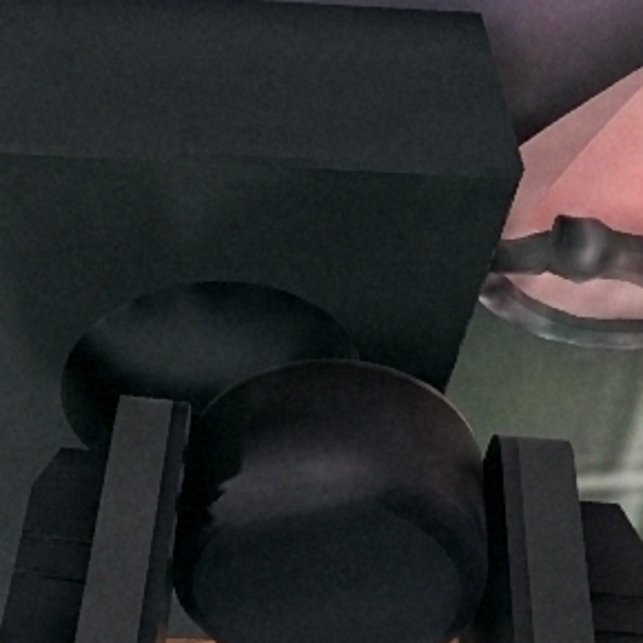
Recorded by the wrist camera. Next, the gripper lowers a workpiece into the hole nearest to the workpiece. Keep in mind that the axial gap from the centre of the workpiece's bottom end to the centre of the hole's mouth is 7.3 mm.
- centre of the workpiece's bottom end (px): (331, 459)
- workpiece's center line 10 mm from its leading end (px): (327, 532)
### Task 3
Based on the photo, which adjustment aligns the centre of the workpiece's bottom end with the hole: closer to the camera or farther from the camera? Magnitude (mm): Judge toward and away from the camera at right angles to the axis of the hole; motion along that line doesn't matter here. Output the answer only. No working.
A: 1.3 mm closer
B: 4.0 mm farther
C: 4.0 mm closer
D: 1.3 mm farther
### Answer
C
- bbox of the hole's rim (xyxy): [60, 280, 361, 486]
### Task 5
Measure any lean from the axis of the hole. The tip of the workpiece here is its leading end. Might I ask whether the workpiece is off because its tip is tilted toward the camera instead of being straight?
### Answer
No
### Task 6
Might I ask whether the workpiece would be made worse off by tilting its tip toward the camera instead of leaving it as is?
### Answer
No
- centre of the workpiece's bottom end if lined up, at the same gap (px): (214, 445)
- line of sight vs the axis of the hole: 48°
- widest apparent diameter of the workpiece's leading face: 293 px
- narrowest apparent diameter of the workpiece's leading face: 203 px
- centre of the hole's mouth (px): (211, 392)
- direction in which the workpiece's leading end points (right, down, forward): [0.13, -0.73, 0.67]
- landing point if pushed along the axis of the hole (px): (324, 406)
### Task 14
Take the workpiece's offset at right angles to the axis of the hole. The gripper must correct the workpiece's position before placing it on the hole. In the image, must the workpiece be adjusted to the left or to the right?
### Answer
To the left
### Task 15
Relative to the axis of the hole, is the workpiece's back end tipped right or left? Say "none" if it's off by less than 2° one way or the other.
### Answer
left
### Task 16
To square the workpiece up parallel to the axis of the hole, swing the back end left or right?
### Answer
right
